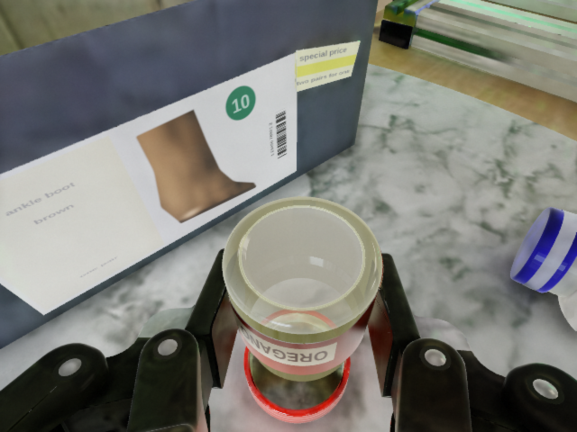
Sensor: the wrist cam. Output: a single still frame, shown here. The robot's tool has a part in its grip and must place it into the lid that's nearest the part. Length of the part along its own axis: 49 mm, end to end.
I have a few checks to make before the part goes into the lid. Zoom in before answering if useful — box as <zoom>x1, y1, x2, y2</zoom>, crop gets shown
<zoom>200, 162, 470, 432</zoom>
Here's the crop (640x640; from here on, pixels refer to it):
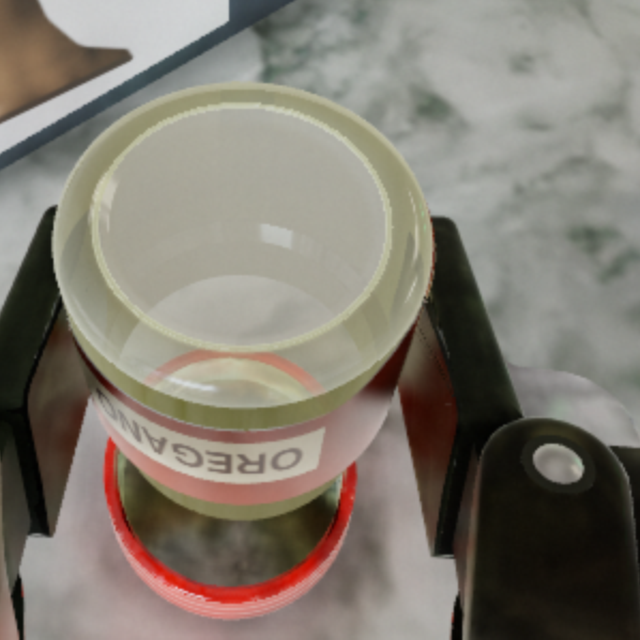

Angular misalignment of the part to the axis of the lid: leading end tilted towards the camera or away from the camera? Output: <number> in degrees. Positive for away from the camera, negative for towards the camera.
0

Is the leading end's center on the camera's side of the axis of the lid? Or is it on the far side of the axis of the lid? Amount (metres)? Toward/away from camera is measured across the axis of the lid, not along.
Far side, 0.0047 m

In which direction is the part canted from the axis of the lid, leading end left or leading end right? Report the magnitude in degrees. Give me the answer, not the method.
0°
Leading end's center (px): (240, 386)
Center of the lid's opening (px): (229, 460)
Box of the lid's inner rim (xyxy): [113, 352, 345, 588]
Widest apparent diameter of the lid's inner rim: 239 px
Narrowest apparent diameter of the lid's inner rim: 231 px
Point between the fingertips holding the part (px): (242, 258)
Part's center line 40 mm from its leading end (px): (239, 250)
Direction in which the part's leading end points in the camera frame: [0.03, 0.64, 0.76]
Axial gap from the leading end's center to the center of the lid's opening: 0.0207 m
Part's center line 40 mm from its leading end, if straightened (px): (241, 252)
